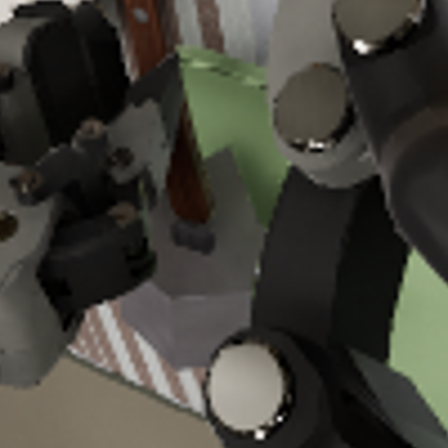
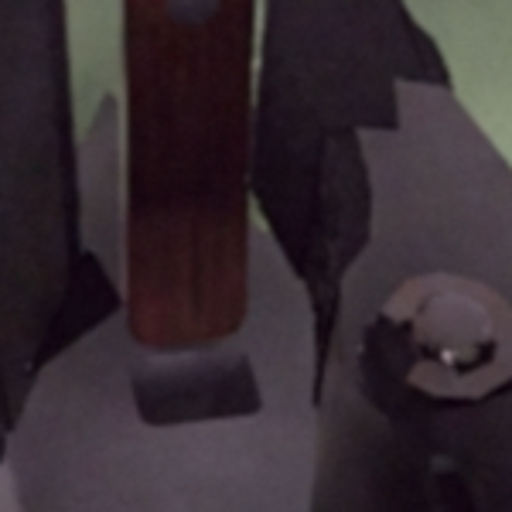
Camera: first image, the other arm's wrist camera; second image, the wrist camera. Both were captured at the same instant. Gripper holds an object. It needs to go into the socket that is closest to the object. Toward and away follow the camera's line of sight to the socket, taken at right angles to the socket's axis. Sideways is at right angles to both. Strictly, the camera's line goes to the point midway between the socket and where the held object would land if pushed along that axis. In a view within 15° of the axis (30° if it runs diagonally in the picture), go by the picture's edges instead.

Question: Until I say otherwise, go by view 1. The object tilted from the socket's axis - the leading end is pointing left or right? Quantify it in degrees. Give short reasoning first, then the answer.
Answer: Leading end at (196, 215)
50 mm back along its center line: (168, 104)
If it were straight, that would be at (195, 118)
The difference has a component of 27.5 px left
At about 2.8 px/mm, that's 27.5 / 2.8 = 9.8 mm
Its rear end leans asin(9.8 / 50) = 11° that way, so its leading end points right
=> right, 11 deg
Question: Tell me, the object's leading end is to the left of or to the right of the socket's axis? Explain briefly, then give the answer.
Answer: Leading end at (196, 215), socket at (192, 238)
Gap along the axis ≈ 4.2 mm
Pushed straight in, it lands at (196, 223)
Its miss has a component of 4.6 px right
Scale that way ≈ 2.63 px/mm
Offset = 4.6 / 2.63 = 1.7 mm
=> right
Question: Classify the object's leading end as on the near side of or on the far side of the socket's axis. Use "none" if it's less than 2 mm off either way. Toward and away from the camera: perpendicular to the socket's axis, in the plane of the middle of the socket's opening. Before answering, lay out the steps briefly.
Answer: View 1: leading end at (196, 215), socket at (192, 238)
View 2: leading end at (184, 320), socket at (195, 386)
Let g be the gap along the axis, d the offset away from view 1's camera, and s the offset to the right in view 1
s ≈ 1.8 mm
In view 1 it looks 8.4 mm out along the axis: 0.65 g + 0.76 d = 8.4
In view 2 it looks -5.2 mm across the axis (right is positive): -0.83 d + 0.56 s = -5.2
Solving: g = 4.2 mm, d = 7.5 mm
=> far side
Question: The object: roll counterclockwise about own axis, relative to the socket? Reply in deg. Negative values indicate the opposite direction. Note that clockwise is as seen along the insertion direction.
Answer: -7
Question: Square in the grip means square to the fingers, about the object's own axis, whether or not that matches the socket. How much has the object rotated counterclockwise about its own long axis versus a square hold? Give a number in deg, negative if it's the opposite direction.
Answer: 9
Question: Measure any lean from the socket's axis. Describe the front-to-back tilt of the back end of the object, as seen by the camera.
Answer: Leaning away from the camera
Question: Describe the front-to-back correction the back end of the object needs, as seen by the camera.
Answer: Leaning toward the camera
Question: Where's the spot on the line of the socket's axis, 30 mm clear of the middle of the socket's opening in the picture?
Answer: (190, 182)
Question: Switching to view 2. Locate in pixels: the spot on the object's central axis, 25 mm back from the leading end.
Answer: (184, 204)
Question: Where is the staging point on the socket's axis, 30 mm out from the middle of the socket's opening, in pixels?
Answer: (258, 257)
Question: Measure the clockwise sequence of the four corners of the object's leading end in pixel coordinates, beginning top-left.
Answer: (130, 301), (227, 288), (239, 340), (138, 353)
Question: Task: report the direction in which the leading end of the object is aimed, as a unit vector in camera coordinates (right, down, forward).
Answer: [0.01, 0.69, 0.72]
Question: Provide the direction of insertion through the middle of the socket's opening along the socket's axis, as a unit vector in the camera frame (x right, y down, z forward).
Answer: [-0.23, 0.67, 0.71]
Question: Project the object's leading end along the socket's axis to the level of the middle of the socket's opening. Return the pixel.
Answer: (176, 337)
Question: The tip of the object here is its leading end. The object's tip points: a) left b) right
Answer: b
